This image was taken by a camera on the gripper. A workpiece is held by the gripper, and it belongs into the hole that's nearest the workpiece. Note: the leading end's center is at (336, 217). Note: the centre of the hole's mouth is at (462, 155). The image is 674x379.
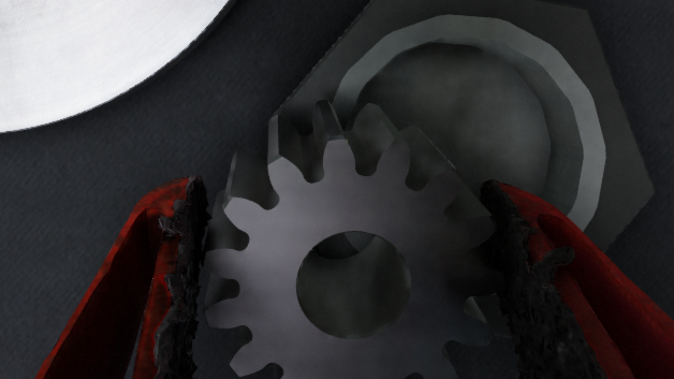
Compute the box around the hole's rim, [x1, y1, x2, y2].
[343, 36, 581, 275]

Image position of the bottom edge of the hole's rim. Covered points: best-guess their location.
(463, 276)

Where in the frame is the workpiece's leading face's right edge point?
(457, 216)

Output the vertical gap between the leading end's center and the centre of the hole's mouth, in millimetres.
4.1 mm

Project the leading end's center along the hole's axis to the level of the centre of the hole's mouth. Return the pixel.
(334, 213)

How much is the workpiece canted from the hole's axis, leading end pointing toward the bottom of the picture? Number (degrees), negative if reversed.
-10

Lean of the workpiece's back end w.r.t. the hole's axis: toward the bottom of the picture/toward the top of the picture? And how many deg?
Down, 10°

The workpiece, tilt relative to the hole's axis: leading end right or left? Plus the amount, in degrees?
Left, 2°

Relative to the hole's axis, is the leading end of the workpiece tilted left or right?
Left

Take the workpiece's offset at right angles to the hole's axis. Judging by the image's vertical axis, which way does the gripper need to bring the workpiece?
Up

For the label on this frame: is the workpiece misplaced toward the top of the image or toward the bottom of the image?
Bottom

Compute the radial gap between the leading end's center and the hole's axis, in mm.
25.4 mm
